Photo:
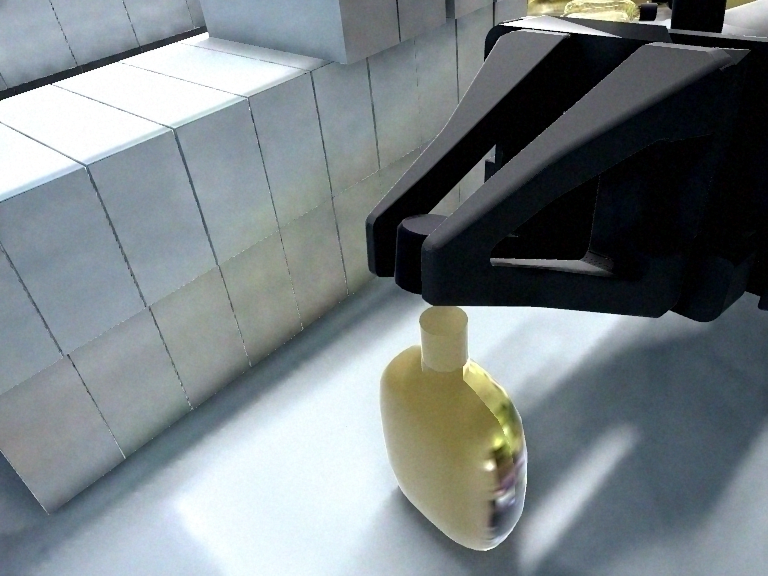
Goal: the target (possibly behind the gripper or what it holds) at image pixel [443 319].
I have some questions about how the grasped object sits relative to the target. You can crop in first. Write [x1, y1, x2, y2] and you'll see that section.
[370, 190, 530, 350]
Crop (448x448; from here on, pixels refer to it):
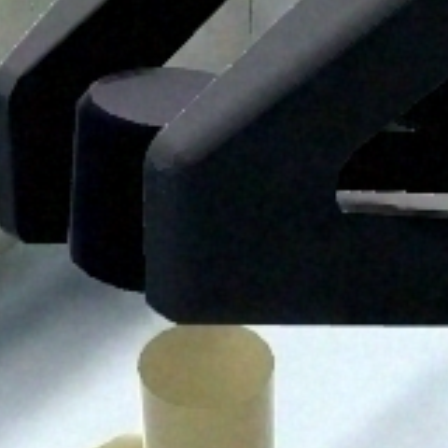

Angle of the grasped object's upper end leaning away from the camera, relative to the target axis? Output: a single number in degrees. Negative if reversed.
11

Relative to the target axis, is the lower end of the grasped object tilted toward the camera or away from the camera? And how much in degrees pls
Toward, 11°

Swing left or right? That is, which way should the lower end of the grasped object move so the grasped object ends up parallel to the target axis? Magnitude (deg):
Right, 8°

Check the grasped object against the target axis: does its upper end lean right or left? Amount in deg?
Right, 8°
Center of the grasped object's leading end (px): (160, 258)
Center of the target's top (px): (205, 363)
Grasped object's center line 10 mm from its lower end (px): (170, 144)
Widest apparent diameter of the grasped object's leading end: 188 px
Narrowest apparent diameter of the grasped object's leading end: 83 px
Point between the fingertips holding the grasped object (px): (72, 200)
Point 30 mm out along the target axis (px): (189, 54)
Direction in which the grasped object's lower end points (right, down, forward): [-0.04, 0.89, 0.45]
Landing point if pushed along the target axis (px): (167, 358)
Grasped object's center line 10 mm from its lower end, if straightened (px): (153, 155)
